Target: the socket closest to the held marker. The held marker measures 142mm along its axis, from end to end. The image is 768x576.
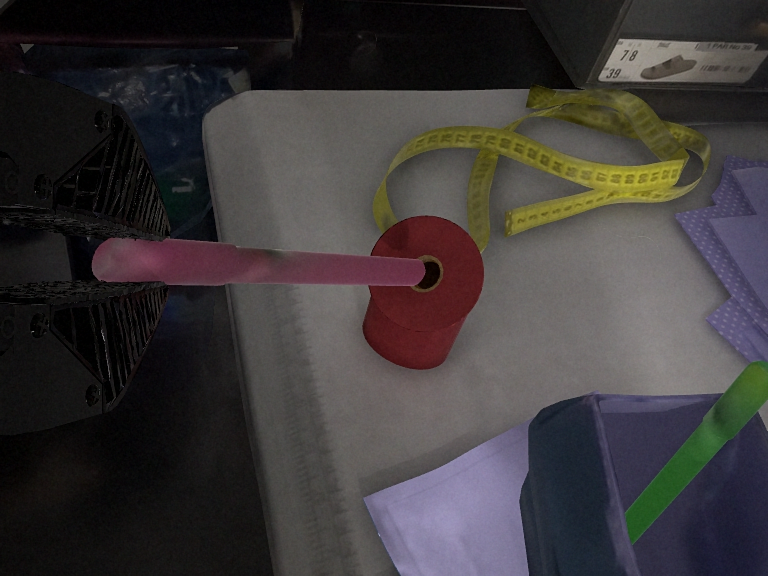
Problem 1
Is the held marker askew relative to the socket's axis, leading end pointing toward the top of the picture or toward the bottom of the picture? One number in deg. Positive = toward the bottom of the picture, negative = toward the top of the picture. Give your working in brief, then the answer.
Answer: Leading end at [418, 272]
50 mm back along its center line: [339, 268]
If it were straight, that would be at [410, 268]
The difference has a component of 1.4 px toward the top of the picture
At about 2.86 px/mm, that's 1.4 / 2.86 = 0.5 mm
Its tail end leans asin(0.5 / 50) = 1° that way, so its leading end points toward the bottom of the picture
Answer: 1
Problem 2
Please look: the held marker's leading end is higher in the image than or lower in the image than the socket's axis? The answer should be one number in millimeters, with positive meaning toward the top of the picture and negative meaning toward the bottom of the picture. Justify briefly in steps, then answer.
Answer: Leading end at [418, 272], socket at [425, 273]
Gap along the axis ≈ 14.8 mm
Pushed straight in, it lands at [420, 273]
Its miss has a component of 0.7 px toward the top of the picture
Scale that way ≈ 2.31 px/mm
Offset = 0.7 / 2.31 = 0.3 mm
Answer: 0.3
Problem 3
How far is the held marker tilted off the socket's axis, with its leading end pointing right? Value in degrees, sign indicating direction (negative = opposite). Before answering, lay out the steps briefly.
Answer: Leading end at [418, 272]
50 mm back along its center line: [339, 268]
If it were straight, that would be at [410, 268]
The difference has a component of 73.3 px left
At about 2.84 px/mm, that's 73.3 / 2.84 = 25.8 mm
Its tail end leans asin(25.8 / 50) = 31° that way, so its leading end points right
Answer: 31
